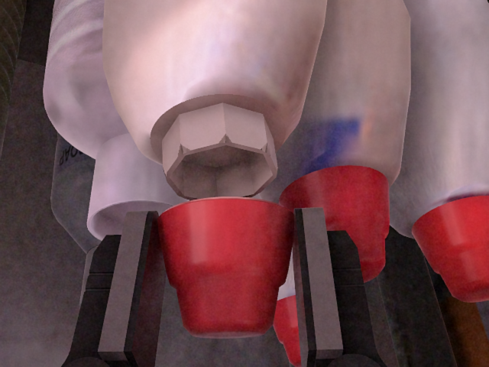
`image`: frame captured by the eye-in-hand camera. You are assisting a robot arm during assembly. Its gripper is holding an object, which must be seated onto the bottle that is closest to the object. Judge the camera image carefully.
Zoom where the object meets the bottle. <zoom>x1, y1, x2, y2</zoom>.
<zoom>100, 67, 400, 367</zoom>
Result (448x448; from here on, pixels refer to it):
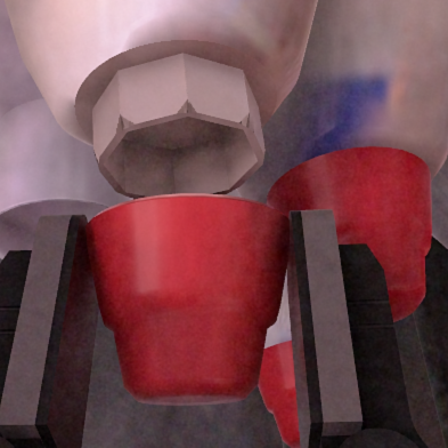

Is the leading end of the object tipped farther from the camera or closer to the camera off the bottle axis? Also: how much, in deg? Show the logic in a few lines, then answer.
If it were straight, the object would be seen about 62° from end-on
It's seen about 72° from end-on
Its tail end leans 72 - 62 = 10° farther from the camera, so its leading end points closer to the camera
Answer: closer, 10°

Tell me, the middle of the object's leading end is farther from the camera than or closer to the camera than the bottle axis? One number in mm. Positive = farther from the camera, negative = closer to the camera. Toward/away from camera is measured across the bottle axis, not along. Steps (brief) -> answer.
Leading end at x=189, y=227, bottle at x=182, y=162
Gap along the axis ≈ 8.2 mm
Pushed straight on, it lands at x=185, y=186
Its miss has a component of 23.8 px farther from the camera
Scale that way ≈ 3.1 px/mm
Offset = 23.8 / 3.1 = 7.7 mm
Answer: 7.7

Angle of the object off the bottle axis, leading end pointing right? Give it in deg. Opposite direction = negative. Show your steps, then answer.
Leading end at x=189, y=227
20 mm back along its center line: x=190, y=347
If it were straight, that would be at x=199, y=340
The difference has a component of 9.7 px left
At about 6.34 px/mm, that's 9.7 / 6.34 = 1.5 mm
Its tail end leans asin(1.5 / 20) = 4° that way, so its leading end points right
Answer: 4
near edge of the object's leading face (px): x=184, y=191
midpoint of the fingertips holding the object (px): x=189, y=274
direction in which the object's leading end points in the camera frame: [-0.02, -0.93, 0.37]
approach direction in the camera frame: [-0.10, -0.85, 0.52]
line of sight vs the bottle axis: 57°
